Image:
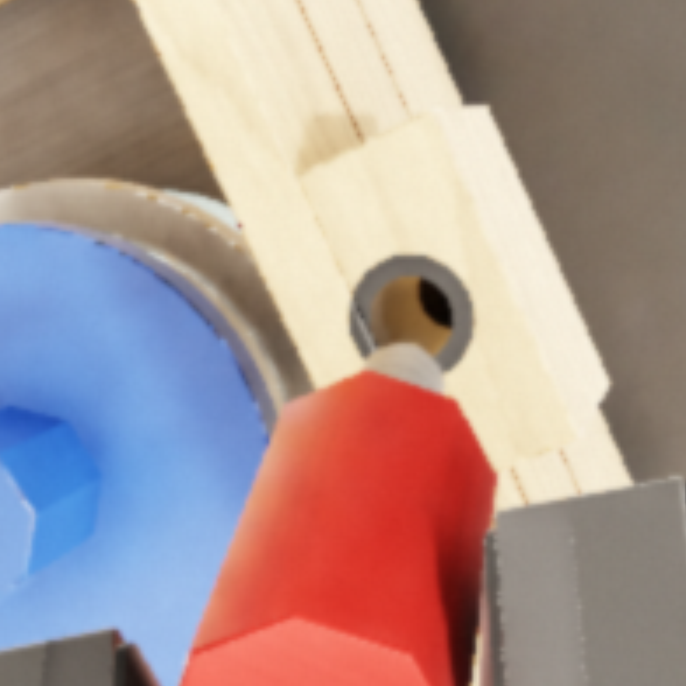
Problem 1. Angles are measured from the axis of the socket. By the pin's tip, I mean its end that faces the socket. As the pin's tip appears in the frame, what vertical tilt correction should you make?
Tip tilted down
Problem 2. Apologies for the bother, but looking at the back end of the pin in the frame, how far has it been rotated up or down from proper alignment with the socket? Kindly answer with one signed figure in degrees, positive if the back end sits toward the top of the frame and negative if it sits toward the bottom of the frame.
-14.8°
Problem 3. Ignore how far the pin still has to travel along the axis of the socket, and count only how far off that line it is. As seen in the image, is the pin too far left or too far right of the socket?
Too far right
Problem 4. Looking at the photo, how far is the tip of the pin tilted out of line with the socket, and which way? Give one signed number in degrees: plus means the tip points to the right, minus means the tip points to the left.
-6.2°
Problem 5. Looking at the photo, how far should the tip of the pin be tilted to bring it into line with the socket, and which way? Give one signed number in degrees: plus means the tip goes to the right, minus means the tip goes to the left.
6.2°
